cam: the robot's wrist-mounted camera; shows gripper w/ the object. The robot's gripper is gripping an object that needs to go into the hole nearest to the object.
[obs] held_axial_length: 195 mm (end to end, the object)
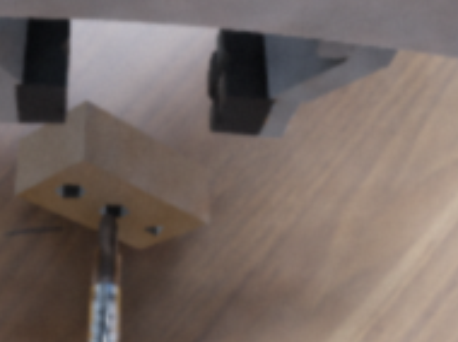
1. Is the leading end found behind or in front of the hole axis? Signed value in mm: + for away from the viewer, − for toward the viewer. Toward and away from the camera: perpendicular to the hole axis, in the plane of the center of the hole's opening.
-1.7
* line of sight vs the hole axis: 63 degrees

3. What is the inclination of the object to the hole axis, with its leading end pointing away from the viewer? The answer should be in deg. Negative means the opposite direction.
4
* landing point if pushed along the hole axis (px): (108, 208)
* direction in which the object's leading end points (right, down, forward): [0.03, -0.92, 0.39]
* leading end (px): (108, 214)
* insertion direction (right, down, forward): [0.03, -0.94, 0.33]
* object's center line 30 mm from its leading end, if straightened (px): (105, 310)
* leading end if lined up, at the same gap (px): (114, 217)
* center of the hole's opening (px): (114, 211)
